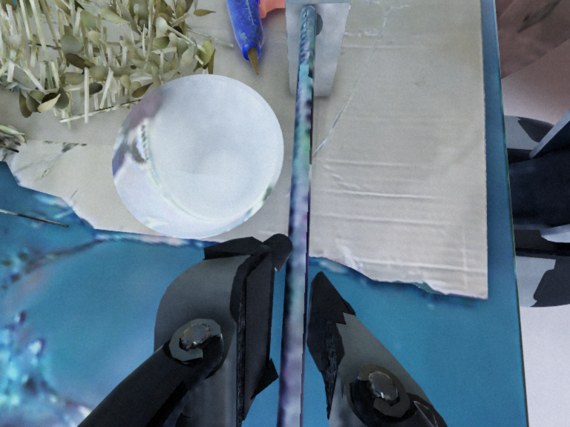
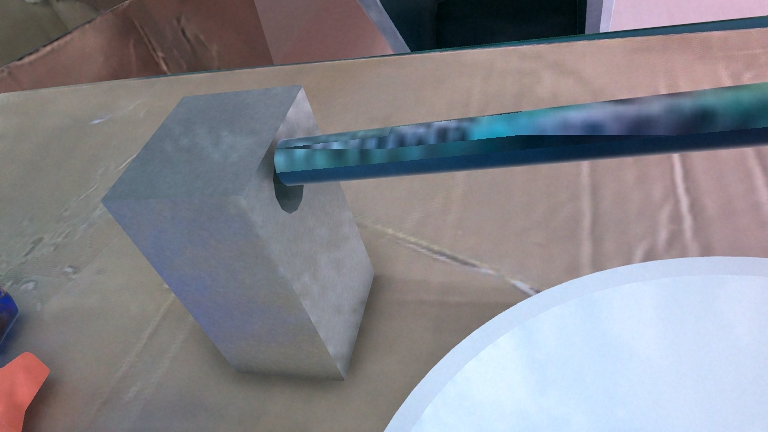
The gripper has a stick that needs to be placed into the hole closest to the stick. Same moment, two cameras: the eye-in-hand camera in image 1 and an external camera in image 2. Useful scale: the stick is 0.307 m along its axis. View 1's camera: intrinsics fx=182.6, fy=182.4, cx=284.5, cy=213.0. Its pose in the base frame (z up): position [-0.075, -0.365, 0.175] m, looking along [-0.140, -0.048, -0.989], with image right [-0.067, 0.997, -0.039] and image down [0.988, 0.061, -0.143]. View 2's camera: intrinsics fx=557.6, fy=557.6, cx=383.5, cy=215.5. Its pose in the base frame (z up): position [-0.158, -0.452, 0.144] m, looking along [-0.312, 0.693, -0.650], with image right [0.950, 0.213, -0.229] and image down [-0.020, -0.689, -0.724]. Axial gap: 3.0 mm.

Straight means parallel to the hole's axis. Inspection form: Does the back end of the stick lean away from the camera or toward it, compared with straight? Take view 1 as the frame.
The back end leans 2° toward the camera.
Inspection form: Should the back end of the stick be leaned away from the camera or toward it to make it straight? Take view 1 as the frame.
The back end should be leaned 2° away from the camera.
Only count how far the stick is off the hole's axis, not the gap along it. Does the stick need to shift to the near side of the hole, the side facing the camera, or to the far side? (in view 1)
far
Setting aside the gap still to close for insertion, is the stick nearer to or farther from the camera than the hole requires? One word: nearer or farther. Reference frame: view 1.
nearer
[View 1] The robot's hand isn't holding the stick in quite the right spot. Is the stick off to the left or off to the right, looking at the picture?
It's off to the left.
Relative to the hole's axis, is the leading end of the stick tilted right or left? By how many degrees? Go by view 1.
left, 1°
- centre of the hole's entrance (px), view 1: (311, 25)
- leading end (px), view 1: (308, 15)
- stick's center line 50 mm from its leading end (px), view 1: (305, 82)
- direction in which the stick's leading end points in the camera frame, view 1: [0.06, -0.98, 0.18]
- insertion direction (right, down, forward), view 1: [0.07, -0.99, 0.14]
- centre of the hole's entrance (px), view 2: (289, 181)
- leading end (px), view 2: (286, 162)
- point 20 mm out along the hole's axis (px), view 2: (369, 177)
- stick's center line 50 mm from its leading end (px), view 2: (517, 139)
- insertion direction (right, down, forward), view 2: [-0.95, 0.02, 0.31]
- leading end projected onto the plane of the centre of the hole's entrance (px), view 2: (273, 163)
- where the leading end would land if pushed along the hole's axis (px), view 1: (308, 11)
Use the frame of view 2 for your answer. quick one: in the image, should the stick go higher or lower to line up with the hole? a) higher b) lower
b
